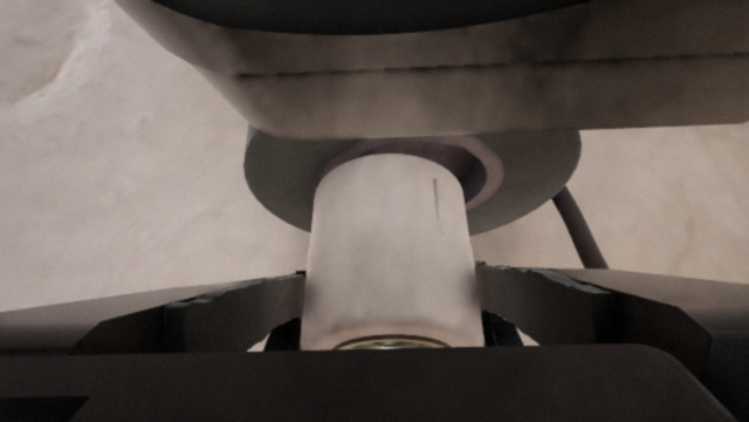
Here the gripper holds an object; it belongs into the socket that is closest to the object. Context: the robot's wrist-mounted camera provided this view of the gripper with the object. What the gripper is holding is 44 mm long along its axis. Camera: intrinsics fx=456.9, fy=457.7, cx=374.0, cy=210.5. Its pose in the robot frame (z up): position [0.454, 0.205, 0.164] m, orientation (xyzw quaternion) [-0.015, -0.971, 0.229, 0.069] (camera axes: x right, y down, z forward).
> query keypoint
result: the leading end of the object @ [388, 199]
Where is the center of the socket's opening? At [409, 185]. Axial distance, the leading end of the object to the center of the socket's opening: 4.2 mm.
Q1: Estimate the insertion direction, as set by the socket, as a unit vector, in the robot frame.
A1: [-0.04, -1.00, 0.00]

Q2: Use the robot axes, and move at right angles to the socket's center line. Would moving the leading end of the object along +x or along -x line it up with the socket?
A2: -x

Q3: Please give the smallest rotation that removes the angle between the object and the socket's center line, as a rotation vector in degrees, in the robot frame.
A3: [-7, 0, 2]

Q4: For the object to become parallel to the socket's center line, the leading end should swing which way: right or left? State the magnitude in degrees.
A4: Left, 1°

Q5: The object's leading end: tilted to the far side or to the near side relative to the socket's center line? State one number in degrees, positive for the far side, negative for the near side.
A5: +7

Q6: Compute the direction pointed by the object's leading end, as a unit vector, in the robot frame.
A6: [-0.08, -0.99, -0.12]
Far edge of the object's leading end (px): [391, 237]
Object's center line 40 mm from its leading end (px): [391, 340]
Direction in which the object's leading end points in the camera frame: [0.00, -0.83, 0.55]
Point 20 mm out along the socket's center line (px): [414, 251]
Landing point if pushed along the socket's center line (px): [387, 186]
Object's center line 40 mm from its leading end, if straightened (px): [395, 345]
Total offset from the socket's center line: 6 mm
